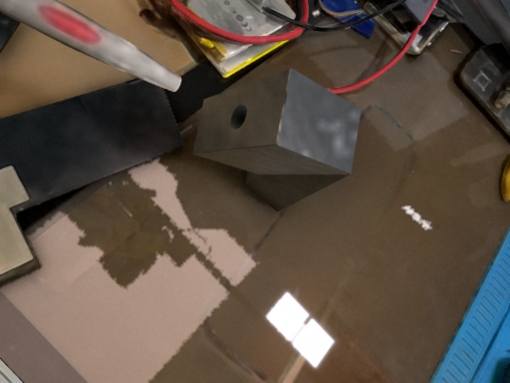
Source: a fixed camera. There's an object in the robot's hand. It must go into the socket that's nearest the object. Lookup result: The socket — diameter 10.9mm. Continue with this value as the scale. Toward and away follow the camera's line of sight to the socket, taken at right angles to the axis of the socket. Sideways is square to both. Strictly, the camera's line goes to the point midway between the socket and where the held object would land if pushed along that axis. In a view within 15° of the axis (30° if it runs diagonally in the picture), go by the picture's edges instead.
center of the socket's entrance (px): (238, 116)
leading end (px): (177, 84)
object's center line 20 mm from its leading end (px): (125, 57)
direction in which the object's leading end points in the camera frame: [0.74, 0.28, 0.61]
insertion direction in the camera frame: [0.77, 0.21, 0.60]
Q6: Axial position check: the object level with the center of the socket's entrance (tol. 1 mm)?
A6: no
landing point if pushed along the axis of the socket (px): (236, 110)
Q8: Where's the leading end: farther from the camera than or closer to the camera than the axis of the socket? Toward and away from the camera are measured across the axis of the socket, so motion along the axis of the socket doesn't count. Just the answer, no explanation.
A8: farther
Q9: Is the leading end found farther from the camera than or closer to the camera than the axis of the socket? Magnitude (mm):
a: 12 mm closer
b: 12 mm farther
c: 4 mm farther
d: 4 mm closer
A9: c
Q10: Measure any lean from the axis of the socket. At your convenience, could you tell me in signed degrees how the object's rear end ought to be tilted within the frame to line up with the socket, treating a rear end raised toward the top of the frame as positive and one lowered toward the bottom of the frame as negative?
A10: -4°
